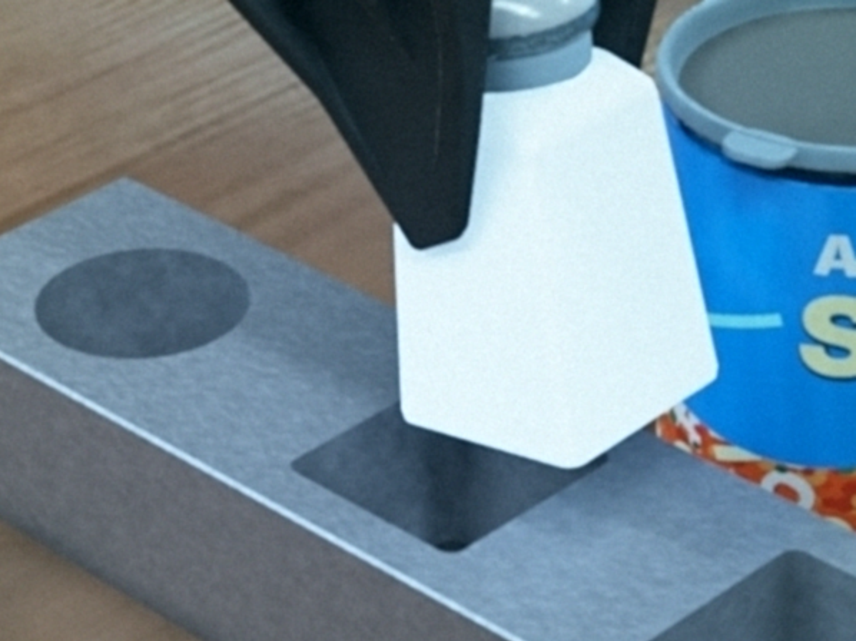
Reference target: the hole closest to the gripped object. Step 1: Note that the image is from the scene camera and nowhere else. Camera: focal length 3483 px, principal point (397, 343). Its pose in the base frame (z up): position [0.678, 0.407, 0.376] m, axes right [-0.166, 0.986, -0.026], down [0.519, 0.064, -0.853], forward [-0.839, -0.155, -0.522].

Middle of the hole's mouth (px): (449, 461)
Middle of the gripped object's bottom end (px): (561, 400)
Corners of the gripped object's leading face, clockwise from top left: (398, 424), (548, 332), (723, 377), (574, 475)
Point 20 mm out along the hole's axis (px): (447, 358)
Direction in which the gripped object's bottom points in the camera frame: [0.14, 0.90, 0.42]
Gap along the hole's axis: 16.1 mm
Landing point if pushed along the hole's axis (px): (561, 484)
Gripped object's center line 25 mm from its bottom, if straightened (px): (560, 265)

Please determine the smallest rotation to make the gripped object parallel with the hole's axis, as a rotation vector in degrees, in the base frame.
[-7, 5, 0]

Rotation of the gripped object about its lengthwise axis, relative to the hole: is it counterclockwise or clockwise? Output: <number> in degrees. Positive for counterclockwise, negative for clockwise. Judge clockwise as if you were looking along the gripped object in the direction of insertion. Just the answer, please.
3

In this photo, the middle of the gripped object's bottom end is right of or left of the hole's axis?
Right

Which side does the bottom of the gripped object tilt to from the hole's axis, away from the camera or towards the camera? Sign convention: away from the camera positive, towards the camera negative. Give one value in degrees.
-6

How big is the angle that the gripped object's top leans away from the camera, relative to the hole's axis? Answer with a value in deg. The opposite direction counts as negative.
6

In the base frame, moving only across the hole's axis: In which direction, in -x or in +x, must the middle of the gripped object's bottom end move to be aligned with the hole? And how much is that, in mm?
4.4 mm -x

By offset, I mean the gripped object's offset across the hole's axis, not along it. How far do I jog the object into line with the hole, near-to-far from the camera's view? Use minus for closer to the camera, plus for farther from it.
+7.2 mm

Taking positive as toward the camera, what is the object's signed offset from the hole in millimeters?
+7.2 mm

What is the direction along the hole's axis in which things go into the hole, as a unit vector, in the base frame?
[0.00, 0.00, -1.00]

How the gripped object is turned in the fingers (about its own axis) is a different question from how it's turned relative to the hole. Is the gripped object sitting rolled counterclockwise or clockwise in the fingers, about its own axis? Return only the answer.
Counterclockwise

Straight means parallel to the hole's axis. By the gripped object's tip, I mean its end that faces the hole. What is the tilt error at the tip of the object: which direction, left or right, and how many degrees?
Right, 7°

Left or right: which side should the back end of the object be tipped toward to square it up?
Right
